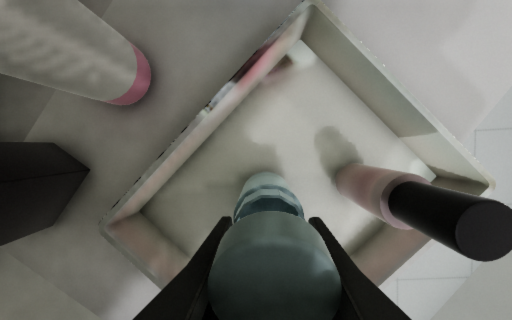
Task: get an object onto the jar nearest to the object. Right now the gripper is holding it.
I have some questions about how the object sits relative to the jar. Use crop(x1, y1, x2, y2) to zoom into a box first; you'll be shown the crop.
crop(180, 100, 400, 320)
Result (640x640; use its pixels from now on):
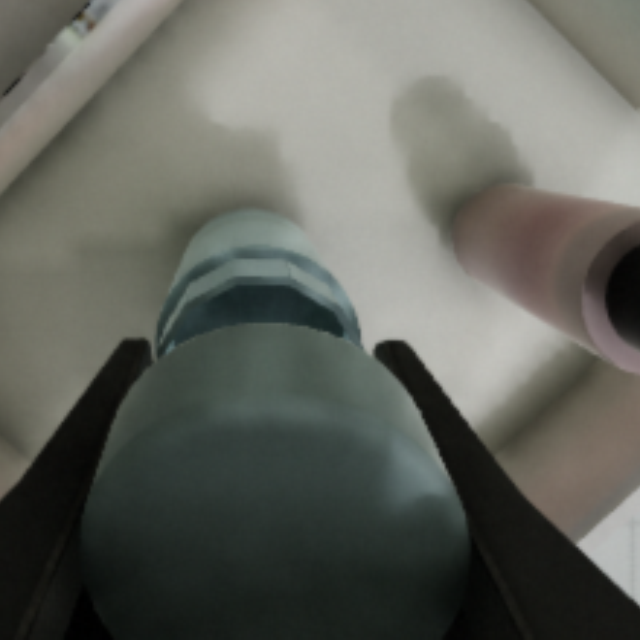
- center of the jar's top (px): [261, 380]
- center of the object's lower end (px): [266, 460]
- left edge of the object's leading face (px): [112, 469]
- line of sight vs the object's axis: 41.4 degrees
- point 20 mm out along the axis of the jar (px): [268, 447]
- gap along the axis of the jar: 19.2 mm
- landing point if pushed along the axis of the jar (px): [260, 392]
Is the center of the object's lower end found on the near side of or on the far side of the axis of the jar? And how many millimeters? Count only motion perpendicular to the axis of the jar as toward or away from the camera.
far side, 2.2 mm
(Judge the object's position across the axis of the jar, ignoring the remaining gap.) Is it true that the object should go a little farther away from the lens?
No
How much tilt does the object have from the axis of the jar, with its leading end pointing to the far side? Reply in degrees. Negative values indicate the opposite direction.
-9.7
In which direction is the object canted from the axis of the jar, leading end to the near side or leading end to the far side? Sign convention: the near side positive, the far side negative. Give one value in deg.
9.7
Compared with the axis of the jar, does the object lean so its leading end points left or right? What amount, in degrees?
right, 2.0 degrees
